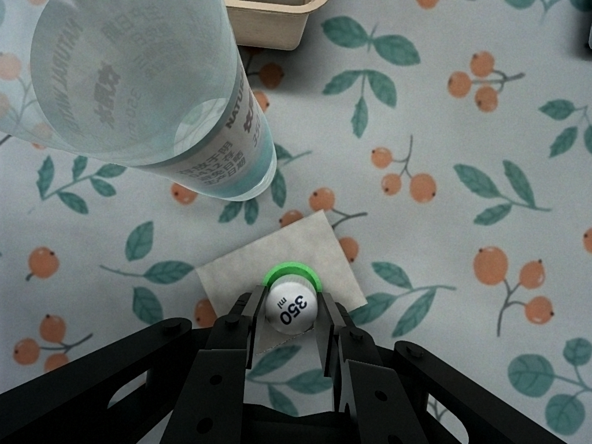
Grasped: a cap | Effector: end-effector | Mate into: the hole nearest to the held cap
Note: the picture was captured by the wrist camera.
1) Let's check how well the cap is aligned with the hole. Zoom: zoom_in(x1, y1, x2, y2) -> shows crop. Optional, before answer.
zoom_in(240, 240, 340, 340)
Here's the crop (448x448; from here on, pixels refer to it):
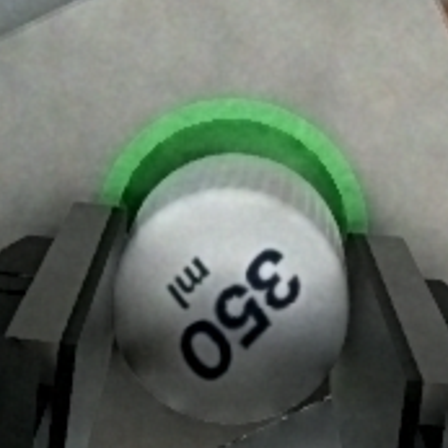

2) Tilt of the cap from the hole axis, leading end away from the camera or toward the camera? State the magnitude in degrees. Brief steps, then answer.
Leading end at [234, 259]
10 mm back along its center line: [231, 293]
If it were straight, that would be at [232, 290]
The difference has a component of 2.7 px away from the camera
At about 7.93 px/mm, that's 2.7 / 7.93 = 0.3 mm
Its back end leans asin(0.3 / 10) = 2° that way, so its leading end points toward the camera
So: 2° toward

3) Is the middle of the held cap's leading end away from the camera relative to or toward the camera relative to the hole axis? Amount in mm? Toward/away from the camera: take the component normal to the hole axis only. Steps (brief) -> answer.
Leading end at [234, 259], hole at [231, 235]
Gap along the axis ≈ 2.3 mm
Pushed straight in, it lands at [235, 253]
Its miss has a component of 17.4 px away from the camera
Scale that way ≈ 7.14 px/mm
Offset = 17.4 / 7.14 = 2.4 mm
So: 2.4 mm away
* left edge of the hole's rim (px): [115, 224]
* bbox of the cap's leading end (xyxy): [127, 152, 343, 365]
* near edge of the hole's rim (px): [241, 119]
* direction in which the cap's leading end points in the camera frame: [0.03, -0.04, 1.00]
